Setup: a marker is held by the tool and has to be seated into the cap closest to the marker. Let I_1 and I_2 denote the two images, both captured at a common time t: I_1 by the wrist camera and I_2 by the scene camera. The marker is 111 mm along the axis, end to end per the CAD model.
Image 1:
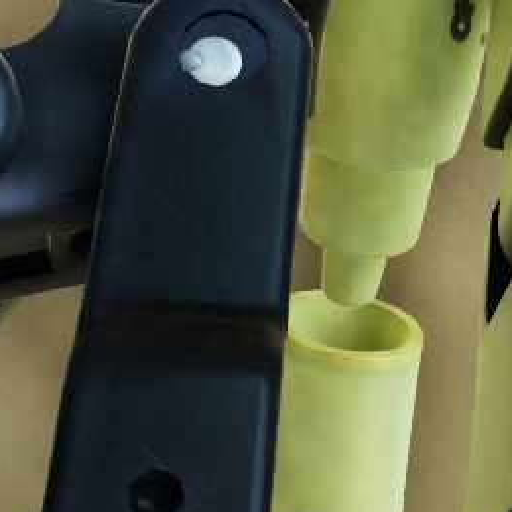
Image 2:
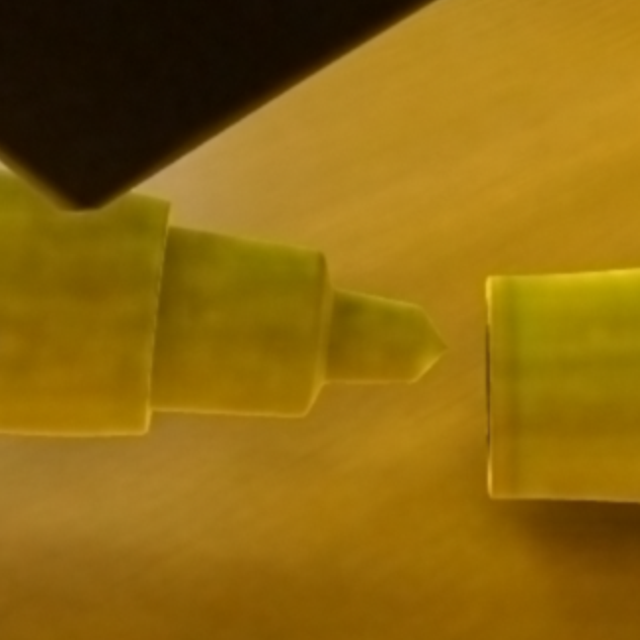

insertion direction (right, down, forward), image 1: [-0.18, 0.96, 0.21]
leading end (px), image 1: (345, 310)
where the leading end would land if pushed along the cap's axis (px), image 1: (340, 336)
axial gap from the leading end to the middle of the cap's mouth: 2.8 mm
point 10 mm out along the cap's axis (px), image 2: (341, 388)
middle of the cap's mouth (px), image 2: (488, 387)
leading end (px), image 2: (447, 348)

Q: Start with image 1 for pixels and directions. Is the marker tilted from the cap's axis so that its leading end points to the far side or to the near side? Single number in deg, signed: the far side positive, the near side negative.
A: 9

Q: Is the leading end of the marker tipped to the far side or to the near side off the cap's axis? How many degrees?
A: 9° to the far side
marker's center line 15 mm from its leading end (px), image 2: (222, 323)

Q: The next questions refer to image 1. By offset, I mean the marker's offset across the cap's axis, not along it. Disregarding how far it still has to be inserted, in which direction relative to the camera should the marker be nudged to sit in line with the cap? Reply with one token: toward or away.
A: away

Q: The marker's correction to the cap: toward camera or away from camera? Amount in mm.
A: Away from camera, 3.5 mm.
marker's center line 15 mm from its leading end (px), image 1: (368, 171)
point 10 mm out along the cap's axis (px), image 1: (365, 227)
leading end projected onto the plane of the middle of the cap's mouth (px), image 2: (489, 347)
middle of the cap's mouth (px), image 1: (347, 322)

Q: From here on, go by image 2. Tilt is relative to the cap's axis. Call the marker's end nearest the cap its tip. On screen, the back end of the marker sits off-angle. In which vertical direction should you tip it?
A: Down

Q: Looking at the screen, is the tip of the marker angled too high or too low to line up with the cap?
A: Too low
